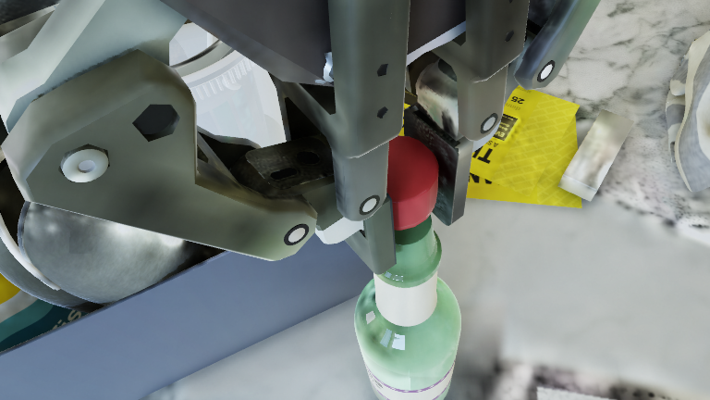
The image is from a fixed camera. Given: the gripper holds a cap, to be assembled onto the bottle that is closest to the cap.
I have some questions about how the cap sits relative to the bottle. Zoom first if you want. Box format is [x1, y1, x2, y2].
[320, 120, 470, 270]
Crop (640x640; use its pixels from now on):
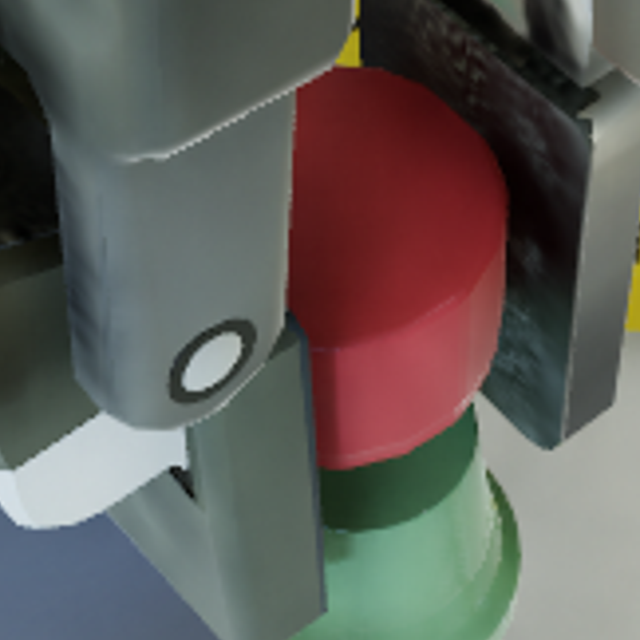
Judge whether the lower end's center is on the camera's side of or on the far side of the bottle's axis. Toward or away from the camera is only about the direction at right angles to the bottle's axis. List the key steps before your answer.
Lower end at (332, 327), bottle at (357, 428)
Gap along the axis ≈ 11.5 mm
Pushed straight on, it lands at (338, 415)
Its miss has a component of 13.8 px away from the camera
Scale that way ≈ 11.42 px/mm
Offset = 13.8 / 11.42 = 1.2 mm
Answer: Far side
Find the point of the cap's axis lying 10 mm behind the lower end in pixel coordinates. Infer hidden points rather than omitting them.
(325, 241)
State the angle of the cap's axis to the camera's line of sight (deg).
35 deg
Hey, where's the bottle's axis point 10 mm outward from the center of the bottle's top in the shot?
(353, 352)
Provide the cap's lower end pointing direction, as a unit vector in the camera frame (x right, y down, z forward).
[0.12, 0.57, 0.82]
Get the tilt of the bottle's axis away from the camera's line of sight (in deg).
32 deg
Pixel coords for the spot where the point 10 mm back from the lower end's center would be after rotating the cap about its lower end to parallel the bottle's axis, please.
(327, 241)
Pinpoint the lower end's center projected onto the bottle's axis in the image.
(352, 340)
